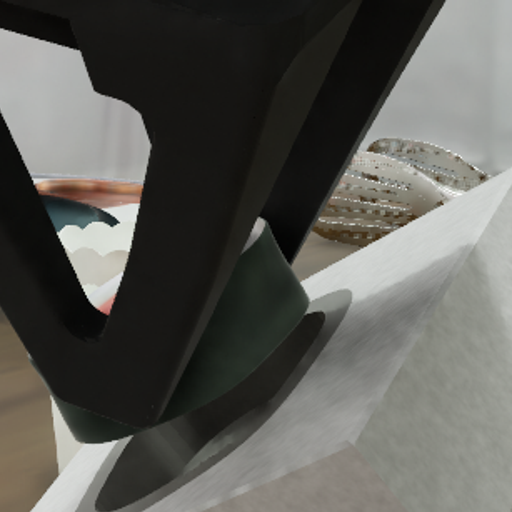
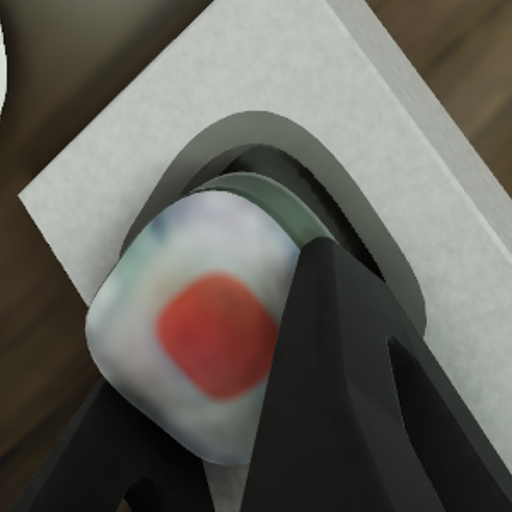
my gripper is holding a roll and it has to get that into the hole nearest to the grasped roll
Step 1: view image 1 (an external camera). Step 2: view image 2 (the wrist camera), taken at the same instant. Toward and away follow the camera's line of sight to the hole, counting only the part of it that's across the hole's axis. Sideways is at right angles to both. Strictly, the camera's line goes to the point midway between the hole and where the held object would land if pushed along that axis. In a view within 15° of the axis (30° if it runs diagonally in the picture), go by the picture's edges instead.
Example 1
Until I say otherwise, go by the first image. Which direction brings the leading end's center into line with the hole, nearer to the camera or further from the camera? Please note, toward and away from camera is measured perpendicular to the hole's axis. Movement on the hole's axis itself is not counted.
Further

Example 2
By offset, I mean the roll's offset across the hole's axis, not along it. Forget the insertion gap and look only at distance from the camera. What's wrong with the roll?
Too close to the camera.

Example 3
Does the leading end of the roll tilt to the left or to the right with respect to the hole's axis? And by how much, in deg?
Left, 9.7°

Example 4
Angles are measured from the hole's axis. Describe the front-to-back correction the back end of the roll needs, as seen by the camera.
Leaning away from the camera

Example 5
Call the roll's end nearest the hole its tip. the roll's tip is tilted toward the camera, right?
no

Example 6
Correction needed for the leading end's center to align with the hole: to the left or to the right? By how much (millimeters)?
Left, 2 mm

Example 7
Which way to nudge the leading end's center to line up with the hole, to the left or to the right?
Left
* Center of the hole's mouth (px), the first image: [207, 408]
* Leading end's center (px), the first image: [192, 370]
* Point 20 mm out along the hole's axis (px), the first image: [115, 299]
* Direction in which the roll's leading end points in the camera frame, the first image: [0.47, 0.84, 0.27]
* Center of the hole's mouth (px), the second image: [257, 284]
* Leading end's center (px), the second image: [250, 301]
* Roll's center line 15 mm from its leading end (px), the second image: [214, 342]
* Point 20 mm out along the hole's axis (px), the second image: [187, 320]
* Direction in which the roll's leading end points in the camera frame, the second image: [0.27, -0.21, 0.94]
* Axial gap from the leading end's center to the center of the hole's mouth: 6 mm
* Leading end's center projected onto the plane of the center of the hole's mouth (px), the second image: [267, 292]
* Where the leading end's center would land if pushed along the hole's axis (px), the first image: [218, 401]
